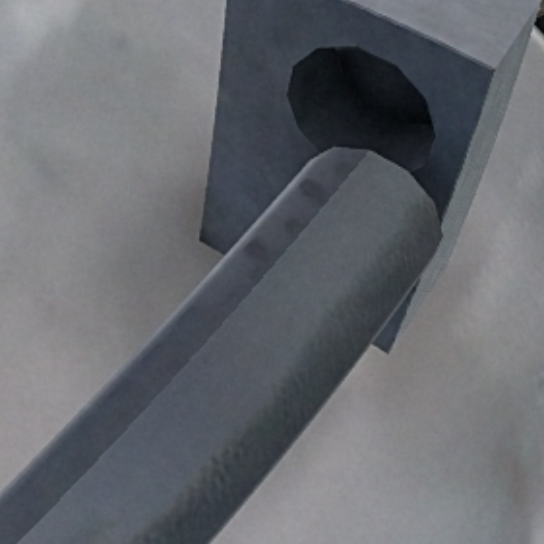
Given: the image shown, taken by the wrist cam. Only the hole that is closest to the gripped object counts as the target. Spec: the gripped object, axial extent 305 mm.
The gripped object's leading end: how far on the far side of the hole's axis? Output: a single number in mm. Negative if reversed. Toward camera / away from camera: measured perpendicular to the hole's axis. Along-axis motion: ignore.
8
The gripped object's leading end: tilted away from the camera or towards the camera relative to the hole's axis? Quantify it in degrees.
5 degrees towards
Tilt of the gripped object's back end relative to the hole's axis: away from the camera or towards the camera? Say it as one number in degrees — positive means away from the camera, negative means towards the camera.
5
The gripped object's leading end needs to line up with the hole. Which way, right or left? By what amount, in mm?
17 mm left
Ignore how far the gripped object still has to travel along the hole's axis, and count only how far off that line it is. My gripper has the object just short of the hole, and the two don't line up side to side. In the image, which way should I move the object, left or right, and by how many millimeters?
Left, 17 mm
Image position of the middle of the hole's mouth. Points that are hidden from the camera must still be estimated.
x=359, y=114
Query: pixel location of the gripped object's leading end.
x=372, y=208
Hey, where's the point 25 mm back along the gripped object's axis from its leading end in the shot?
x=322, y=272
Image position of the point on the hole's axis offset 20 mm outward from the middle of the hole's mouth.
x=324, y=153
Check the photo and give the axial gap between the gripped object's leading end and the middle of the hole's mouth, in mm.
14
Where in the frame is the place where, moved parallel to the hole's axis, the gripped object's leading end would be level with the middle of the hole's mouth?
x=394, y=179
